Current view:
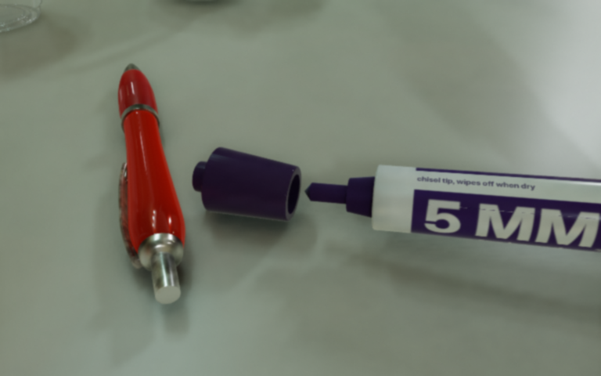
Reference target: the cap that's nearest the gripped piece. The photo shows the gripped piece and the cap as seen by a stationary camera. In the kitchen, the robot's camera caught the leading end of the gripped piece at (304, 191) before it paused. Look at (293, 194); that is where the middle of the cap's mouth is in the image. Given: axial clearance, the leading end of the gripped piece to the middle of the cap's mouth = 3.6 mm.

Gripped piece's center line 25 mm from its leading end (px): (398, 199)
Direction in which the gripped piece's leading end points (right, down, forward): [-0.97, -0.08, 0.22]
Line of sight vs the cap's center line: 76°
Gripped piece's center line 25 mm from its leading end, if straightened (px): (397, 208)
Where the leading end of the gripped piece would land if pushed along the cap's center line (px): (291, 188)
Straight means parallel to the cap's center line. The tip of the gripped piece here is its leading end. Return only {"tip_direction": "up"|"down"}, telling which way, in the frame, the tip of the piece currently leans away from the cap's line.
{"tip_direction": "down"}
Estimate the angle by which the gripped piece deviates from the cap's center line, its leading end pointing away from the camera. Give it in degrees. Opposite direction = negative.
0
